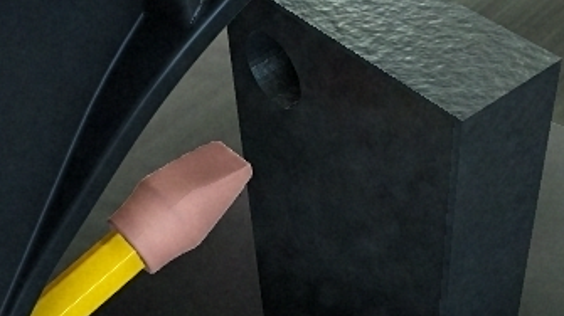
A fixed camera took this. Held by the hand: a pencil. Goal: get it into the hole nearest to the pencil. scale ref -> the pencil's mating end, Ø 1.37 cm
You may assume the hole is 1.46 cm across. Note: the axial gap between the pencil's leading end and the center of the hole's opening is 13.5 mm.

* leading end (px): [236, 154]
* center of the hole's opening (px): [272, 70]
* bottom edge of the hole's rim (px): [294, 108]
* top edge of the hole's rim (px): [250, 32]
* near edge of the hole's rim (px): [290, 58]
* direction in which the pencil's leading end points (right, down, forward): [0.75, -0.64, 0.19]
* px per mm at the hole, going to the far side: 2.7
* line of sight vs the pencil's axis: 75°
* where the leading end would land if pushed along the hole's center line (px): [301, 116]

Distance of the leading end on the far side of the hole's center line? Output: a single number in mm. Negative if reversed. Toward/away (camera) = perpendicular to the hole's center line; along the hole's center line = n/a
-0.7

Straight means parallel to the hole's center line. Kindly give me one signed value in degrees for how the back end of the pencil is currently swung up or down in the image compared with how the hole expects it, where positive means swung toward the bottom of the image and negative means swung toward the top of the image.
+10°

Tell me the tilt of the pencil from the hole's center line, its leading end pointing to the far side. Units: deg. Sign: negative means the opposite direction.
-7

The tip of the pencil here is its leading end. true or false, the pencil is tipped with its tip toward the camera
true

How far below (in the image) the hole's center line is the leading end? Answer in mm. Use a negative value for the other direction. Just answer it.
+9.1

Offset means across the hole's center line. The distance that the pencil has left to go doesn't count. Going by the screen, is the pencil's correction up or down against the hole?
The correction is up on the screen.
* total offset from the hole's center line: 9.1 mm
